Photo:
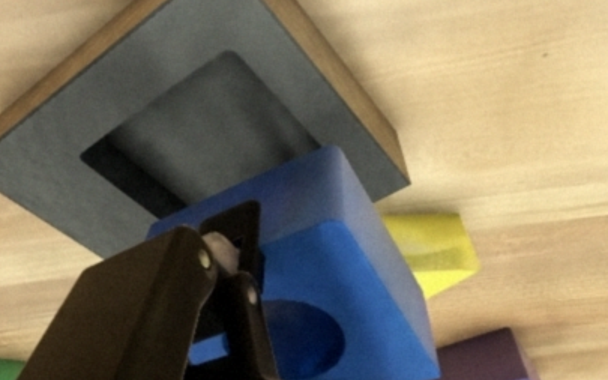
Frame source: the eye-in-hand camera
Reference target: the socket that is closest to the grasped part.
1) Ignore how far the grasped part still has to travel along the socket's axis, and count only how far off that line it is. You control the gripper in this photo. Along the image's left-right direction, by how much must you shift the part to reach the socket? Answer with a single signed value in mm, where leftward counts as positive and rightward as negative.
+28.5 mm
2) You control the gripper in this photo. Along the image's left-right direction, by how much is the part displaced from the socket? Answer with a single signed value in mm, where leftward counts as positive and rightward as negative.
-28.5 mm
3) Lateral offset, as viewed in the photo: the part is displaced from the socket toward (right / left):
Right
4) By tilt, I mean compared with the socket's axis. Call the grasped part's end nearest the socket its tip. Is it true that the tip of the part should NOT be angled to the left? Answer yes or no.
no
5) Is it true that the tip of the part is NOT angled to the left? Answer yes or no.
yes
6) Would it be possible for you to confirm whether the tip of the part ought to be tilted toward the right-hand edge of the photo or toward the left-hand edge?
It ought to be tilted toward the left-hand edge.
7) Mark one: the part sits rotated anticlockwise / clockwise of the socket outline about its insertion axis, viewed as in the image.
clockwise
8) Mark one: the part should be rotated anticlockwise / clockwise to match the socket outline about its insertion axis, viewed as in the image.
anticlockwise
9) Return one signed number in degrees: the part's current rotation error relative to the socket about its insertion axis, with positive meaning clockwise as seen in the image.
7.2
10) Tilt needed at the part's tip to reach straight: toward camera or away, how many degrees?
Toward, 7.9°
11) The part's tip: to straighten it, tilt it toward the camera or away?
Toward, by 7.9°.
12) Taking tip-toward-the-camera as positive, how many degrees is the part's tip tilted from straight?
-7.9 degrees
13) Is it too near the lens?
No
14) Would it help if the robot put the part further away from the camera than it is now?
No
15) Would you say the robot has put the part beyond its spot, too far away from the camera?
Yes
